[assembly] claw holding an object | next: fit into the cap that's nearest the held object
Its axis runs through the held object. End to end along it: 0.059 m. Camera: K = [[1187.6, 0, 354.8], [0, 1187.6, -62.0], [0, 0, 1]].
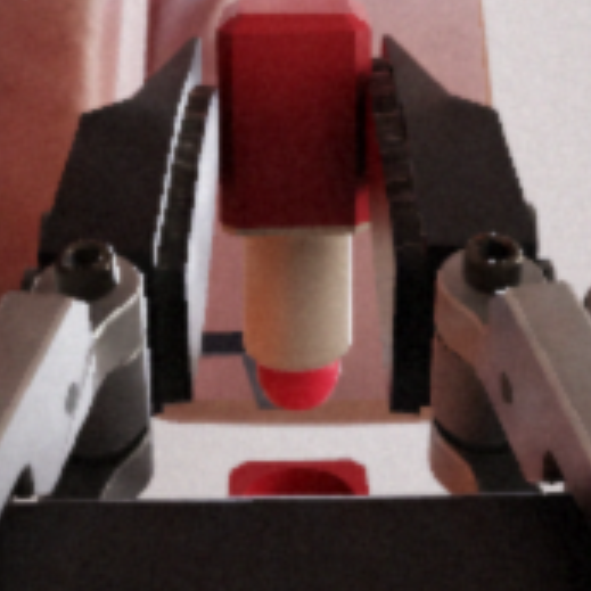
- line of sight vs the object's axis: 61°
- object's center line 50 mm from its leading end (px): (294, 68)
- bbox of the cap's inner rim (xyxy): [240, 468, 355, 540]
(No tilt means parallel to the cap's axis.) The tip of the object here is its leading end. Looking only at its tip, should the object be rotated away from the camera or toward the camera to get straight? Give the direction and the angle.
Away from the camera, 2°
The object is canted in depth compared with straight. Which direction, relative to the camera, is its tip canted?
Toward the camera
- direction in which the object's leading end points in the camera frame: [0.00, 0.99, 0.13]
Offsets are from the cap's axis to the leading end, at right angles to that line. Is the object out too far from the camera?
Yes
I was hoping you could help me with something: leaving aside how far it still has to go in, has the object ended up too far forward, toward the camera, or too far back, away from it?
back
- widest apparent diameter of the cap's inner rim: 116 px
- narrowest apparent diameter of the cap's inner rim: 72 px
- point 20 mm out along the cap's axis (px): (297, 372)
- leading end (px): (298, 403)
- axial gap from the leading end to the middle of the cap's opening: 12.7 mm
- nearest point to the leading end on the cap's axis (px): (298, 420)
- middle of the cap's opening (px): (298, 502)
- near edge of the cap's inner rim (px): (298, 540)
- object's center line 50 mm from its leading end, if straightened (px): (297, 71)
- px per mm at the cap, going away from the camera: 4.3
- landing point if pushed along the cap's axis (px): (298, 483)
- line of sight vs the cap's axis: 56°
